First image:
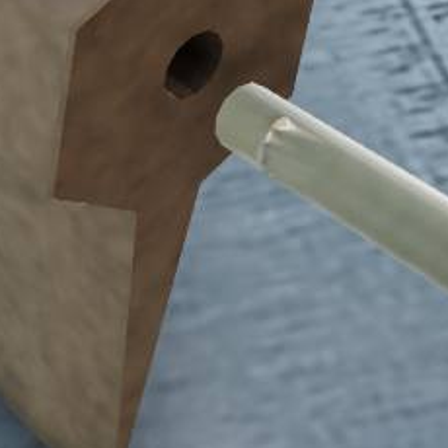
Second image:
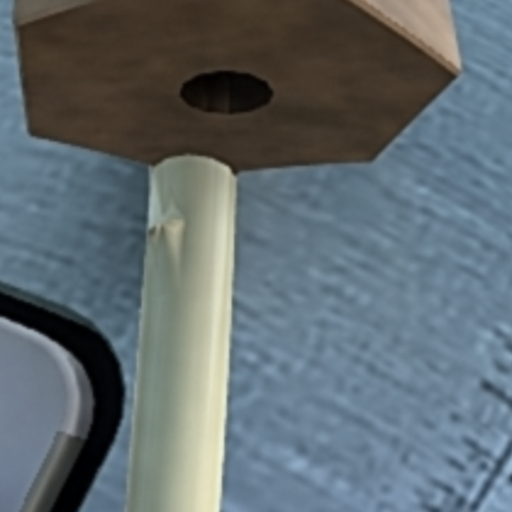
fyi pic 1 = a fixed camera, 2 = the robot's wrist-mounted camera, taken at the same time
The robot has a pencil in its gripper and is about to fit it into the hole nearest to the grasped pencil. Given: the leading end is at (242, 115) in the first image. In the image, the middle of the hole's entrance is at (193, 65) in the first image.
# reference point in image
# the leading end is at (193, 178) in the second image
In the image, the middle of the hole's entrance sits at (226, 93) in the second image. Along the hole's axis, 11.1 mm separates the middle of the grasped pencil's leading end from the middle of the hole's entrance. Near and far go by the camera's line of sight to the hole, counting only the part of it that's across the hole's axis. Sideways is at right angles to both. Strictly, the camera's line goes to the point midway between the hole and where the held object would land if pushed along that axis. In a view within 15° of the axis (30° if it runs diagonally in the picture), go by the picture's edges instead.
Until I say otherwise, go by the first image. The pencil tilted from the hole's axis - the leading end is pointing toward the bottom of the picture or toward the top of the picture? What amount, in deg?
Down, 4 degrees
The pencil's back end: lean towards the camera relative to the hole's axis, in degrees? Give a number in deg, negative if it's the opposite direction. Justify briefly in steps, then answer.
Leading end at (242, 115)
20 mm back along its center line: (379, 201)
If it were straight, that would be at (387, 223)
The difference has a component of 16.1 px nearer to the camera
At about 4.57 px/mm, that's 16.1 / 4.57 = 3.5 mm
Its back end leans asin(3.5 / 20) = 10° that way, so its leading end points further from the camera
Final answer: 10
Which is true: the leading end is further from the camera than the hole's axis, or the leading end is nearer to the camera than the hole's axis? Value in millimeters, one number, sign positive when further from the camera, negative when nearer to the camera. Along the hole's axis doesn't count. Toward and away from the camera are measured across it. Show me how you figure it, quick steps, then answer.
The first image: leading end at (242, 115), hole at (193, 65)
The second image: leading end at (193, 178), hole at (226, 93)
Let g be the gap along the axis, d the offset away from the first image's camera, and s the offset downward in the first image
s ≈ 1.3 mm
In the first image it looks 7.2 mm out along the axis: 0.84 g + 0.54 d = 7.2
In the second image it looks -3.3 mm across the axis (right is positive): 0.59 d - 0.8 s = -3.3
Solving: g = 11.0 mm, d = -3.8 mm
Final answer: -3.8
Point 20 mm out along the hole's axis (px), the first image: (326, 162)
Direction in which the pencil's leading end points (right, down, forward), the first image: [-0.54, -0.31, 0.79]
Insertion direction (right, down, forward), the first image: [-0.60, -0.44, 0.67]
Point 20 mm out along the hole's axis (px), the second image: (233, 272)
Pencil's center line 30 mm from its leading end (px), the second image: (173, 486)
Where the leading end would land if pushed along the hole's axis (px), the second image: (189, 82)
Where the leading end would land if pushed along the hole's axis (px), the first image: (171, 63)
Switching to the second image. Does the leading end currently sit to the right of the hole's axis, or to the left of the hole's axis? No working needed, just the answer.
Left
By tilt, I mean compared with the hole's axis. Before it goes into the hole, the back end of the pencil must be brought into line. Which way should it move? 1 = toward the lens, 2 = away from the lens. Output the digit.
2
